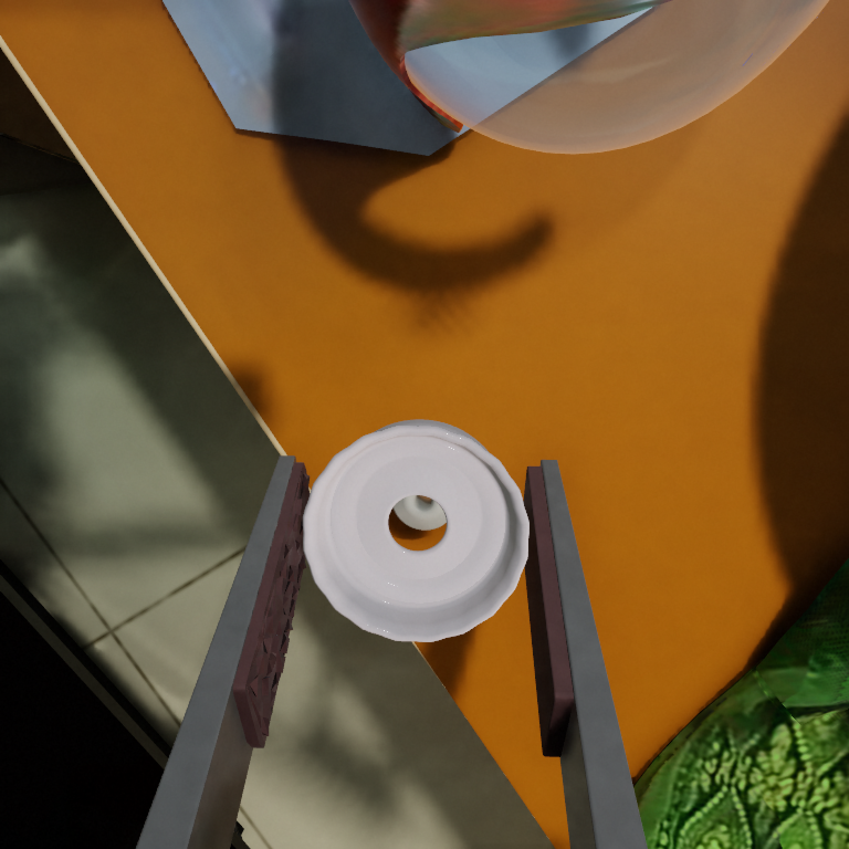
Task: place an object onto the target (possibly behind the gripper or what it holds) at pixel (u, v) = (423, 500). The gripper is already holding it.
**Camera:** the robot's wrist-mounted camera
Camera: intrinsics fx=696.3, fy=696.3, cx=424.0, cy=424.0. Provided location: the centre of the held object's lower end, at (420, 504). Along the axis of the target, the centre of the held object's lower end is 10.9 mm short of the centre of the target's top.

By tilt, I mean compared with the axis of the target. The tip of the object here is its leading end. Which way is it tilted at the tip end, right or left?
left
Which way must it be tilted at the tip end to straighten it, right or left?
right
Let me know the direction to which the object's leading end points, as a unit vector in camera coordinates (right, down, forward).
[0.04, -0.18, 0.98]
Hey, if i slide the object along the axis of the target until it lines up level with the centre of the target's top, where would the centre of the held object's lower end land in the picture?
(425, 491)
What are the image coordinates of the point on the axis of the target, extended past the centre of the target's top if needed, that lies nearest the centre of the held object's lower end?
(418, 513)
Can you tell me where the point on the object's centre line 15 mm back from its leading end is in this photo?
(417, 525)
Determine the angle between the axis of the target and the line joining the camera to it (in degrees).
18.5
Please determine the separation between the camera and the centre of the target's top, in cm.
17.9 cm
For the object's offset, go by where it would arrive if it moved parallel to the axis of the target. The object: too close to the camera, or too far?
Too close
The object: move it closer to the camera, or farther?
Farther
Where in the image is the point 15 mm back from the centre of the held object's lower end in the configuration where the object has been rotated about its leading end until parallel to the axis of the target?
(412, 525)
